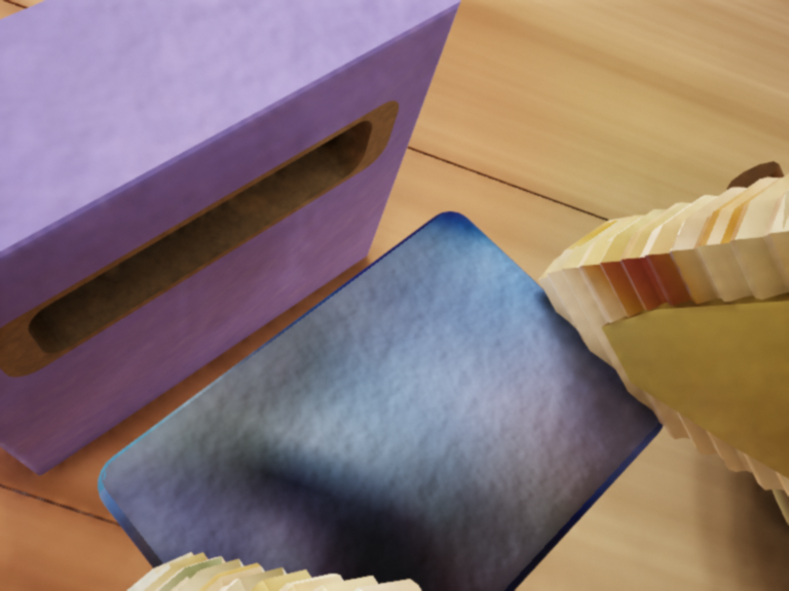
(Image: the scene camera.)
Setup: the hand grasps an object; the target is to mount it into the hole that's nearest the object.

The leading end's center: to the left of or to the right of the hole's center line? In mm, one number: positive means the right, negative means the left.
-1.8
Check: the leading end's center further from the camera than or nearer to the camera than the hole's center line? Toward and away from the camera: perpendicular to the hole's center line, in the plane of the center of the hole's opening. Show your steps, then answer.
Leading end at [288, 335], hole at [218, 232]
Gap along the axis ≈ 34.1 mm
Pushed straight in, it lands at [177, 195]
Its miss has a component of 53.3 px nearer to the camera
Scale that way ≈ 2.08 px/mm
Offset = 53.3 / 2.08 = 25.6 mm
Answer: nearer
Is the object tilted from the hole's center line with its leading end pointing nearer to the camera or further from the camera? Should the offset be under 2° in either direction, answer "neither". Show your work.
Leading end at [288, 335]
50 mm back along its center line: [490, 554]
If it were straight, that would be at [472, 566]
The difference has a component of 3.5 px nearer to the camera
At about 0.87 px/mm, that's 3.5 / 0.87 = 4.0 mm
Its back end leans asin(4.0 / 50) = 5° that way, so its leading end points further from the camera
Answer: further
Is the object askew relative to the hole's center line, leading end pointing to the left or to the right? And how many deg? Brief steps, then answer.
Leading end at [288, 335]
50 mm back along its center line: [490, 554]
If it were straight, that would be at [472, 566]
The difference has a component of 21.3 px to the right
At about 6.2 px/mm, that's 21.3 / 6.2 = 3.4 mm
Its back end leans asin(3.4 / 50) = 4° that way, so its leading end points to the left
Answer: left, 4°
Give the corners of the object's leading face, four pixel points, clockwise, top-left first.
[87, 467], [448, 200], [434, 241], [107, 491]
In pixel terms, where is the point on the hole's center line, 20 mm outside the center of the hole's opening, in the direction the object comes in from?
[273, 301]
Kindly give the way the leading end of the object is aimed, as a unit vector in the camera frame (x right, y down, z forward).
[-0.68, -0.69, 0.25]
